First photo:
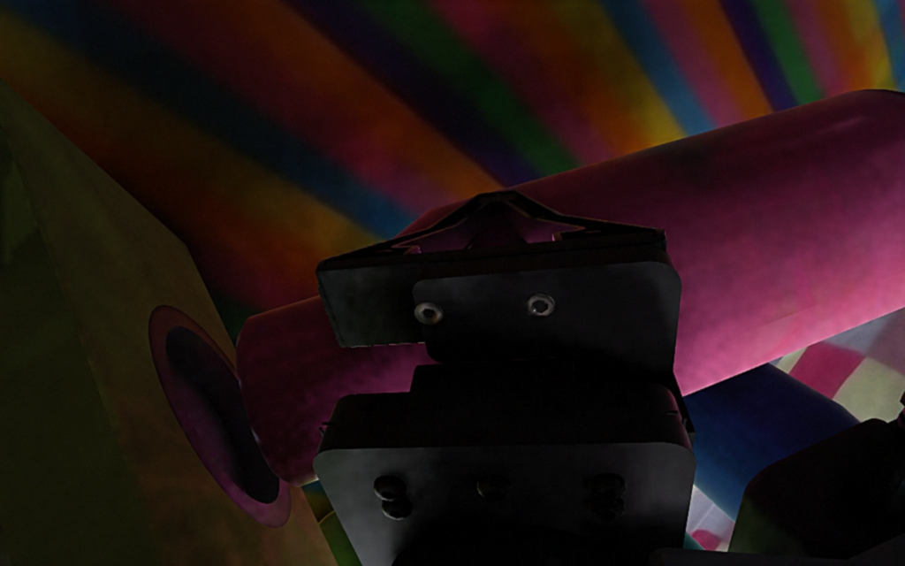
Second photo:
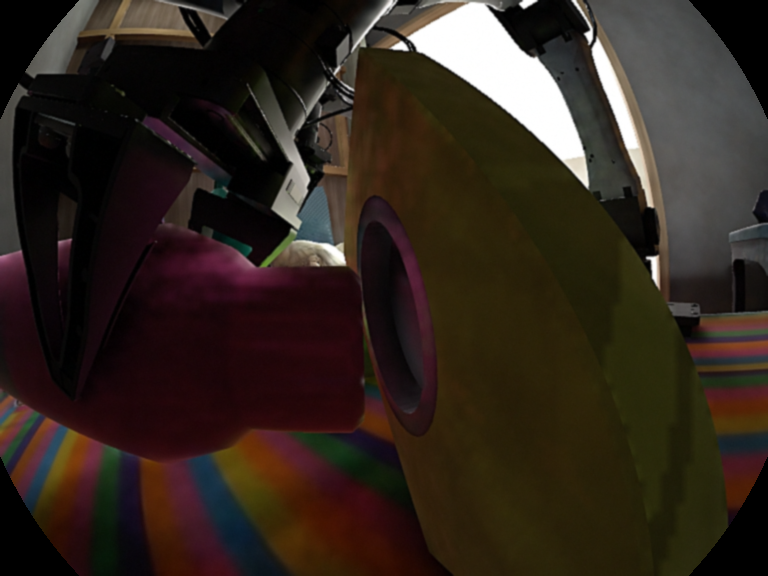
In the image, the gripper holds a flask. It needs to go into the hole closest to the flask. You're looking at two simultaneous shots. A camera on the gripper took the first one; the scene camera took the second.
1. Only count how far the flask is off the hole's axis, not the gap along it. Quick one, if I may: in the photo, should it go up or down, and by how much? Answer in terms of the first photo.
Up, 4 mm

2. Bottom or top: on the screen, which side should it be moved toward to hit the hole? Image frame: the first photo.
top

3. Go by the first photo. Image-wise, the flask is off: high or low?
Low

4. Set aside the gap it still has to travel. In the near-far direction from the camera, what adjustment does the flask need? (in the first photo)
Move it nearer the camera.

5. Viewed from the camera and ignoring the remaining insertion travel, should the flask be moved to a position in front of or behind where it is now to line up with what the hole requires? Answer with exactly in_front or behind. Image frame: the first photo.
in_front

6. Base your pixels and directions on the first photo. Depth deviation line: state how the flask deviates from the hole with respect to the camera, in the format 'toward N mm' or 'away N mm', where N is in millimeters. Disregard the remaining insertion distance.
away 18 mm

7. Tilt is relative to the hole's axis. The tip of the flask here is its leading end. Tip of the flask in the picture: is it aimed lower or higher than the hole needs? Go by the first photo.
higher

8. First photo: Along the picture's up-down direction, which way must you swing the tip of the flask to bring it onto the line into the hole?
Downward
